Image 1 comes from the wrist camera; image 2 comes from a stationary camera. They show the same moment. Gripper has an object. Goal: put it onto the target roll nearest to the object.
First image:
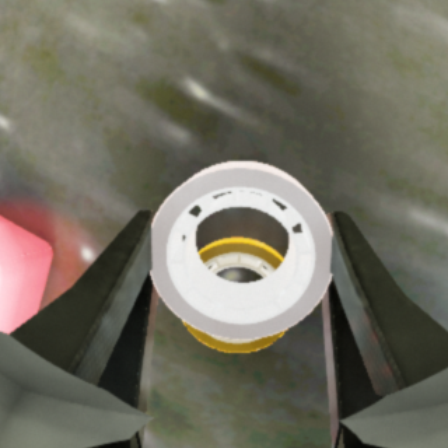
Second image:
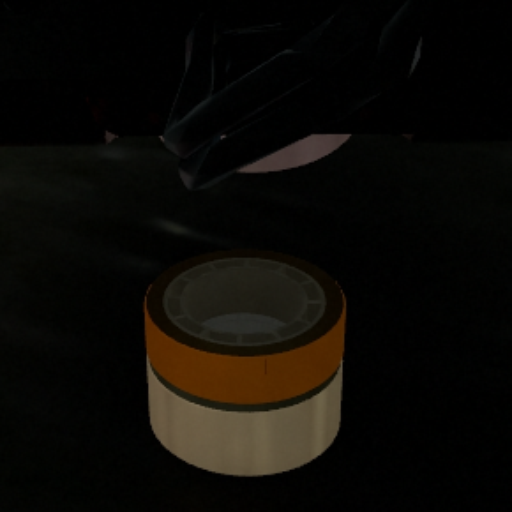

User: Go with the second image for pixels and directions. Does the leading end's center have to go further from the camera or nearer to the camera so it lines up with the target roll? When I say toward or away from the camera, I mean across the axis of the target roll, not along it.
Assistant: nearer

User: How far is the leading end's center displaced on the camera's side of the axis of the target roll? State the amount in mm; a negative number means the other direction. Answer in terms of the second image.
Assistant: -25.6

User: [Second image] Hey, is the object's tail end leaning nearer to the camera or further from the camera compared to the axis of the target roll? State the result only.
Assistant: nearer

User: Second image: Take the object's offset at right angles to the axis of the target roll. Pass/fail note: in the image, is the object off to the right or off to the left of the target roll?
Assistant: Off to the right

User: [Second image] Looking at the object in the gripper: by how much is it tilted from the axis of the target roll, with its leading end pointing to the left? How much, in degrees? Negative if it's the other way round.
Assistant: 0

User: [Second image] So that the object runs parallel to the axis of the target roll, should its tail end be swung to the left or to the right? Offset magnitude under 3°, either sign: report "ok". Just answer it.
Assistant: ok
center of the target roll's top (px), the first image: (236, 299)
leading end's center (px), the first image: (242, 240)
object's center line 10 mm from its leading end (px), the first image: (241, 250)
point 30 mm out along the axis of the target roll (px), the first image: (233, 325)
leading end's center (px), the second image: (254, 113)
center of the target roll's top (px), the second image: (243, 299)
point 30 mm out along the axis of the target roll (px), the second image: (243, 177)
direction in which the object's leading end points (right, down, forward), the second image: [0.14, 0.76, 0.63]
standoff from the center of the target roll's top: 32.0 mm
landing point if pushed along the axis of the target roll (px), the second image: (253, 238)
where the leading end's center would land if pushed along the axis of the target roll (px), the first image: (244, 229)
